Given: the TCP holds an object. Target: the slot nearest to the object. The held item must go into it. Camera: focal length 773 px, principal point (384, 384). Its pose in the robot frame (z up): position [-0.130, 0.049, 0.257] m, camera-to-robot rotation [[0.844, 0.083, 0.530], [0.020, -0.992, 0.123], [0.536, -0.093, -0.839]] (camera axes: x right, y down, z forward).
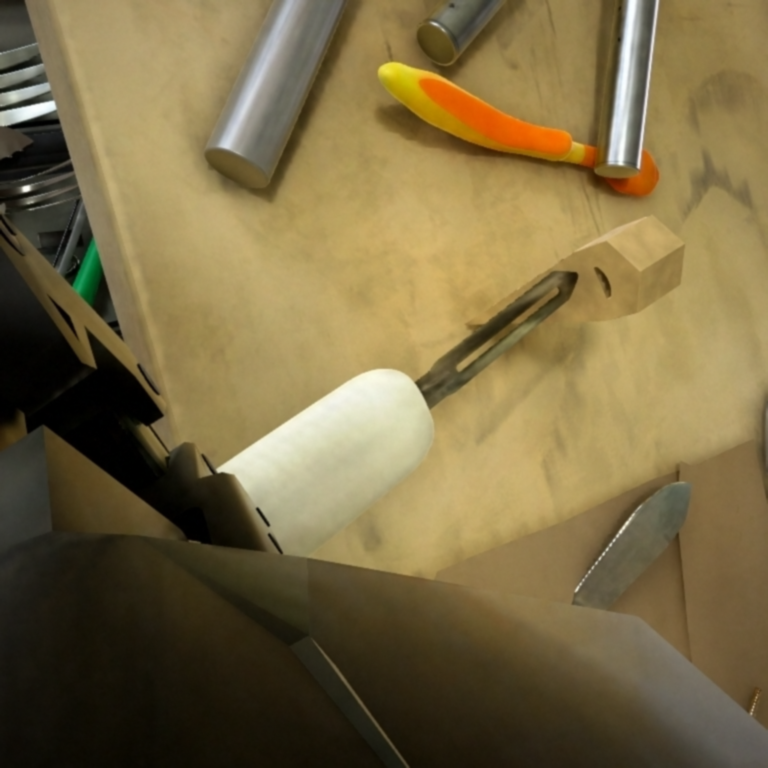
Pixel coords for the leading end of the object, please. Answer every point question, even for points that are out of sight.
(577, 274)
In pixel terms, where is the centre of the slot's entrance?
(604, 282)
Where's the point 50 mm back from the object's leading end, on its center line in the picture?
(462, 358)
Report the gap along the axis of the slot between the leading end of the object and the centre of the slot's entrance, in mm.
6.9 mm
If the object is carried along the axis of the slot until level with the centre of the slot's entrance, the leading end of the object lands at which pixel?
(591, 266)
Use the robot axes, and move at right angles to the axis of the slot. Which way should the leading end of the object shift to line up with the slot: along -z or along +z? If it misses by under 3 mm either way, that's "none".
none
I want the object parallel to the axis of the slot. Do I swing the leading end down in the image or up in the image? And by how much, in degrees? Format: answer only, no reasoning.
Down, 5°
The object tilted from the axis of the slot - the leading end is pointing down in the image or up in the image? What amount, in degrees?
Up, 5°
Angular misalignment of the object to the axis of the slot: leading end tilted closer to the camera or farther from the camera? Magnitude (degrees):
Closer, 5°
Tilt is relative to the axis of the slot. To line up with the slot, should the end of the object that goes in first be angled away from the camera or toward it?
away
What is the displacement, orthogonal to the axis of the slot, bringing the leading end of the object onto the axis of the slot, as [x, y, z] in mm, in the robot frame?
[3.0, -5.1, 2.4]
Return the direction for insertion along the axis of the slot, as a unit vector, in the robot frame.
[0.86, 0.50, 0.00]
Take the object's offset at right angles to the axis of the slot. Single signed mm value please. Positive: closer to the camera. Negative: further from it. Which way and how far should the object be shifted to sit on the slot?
1.1
